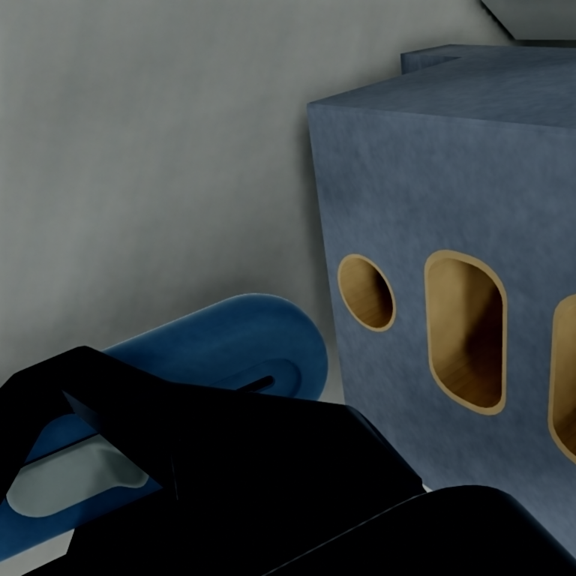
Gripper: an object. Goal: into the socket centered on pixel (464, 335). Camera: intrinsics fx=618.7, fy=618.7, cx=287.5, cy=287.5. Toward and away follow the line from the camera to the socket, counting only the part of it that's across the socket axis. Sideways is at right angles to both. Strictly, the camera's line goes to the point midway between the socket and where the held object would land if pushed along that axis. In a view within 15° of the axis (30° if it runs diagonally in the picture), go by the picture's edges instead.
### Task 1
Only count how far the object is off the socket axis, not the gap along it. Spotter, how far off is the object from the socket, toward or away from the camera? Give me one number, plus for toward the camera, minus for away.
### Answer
-2 mm

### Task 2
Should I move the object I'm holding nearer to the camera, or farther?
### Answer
I should move it nearer.

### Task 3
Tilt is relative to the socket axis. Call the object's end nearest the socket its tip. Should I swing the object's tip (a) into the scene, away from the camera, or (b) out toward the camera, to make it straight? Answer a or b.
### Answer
a

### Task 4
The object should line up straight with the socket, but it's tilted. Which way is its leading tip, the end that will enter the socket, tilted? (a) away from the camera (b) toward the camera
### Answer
b

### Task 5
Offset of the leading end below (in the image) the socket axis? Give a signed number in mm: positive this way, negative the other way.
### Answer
-14

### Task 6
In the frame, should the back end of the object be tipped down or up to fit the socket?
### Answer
down

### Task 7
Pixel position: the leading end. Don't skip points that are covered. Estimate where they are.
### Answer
[322, 339]

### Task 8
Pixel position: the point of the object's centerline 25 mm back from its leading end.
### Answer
[206, 389]

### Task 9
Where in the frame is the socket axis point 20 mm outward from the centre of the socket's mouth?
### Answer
[399, 375]

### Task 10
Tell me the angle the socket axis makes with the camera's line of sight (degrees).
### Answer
49.4°

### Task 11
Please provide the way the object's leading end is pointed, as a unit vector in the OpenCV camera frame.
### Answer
[0.91, -0.37, 0.18]

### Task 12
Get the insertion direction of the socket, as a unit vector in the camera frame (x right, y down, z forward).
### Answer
[0.79, -0.37, 0.48]

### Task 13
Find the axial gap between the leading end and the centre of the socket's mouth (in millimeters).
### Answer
30 mm

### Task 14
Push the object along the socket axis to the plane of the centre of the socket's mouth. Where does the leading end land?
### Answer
[424, 283]
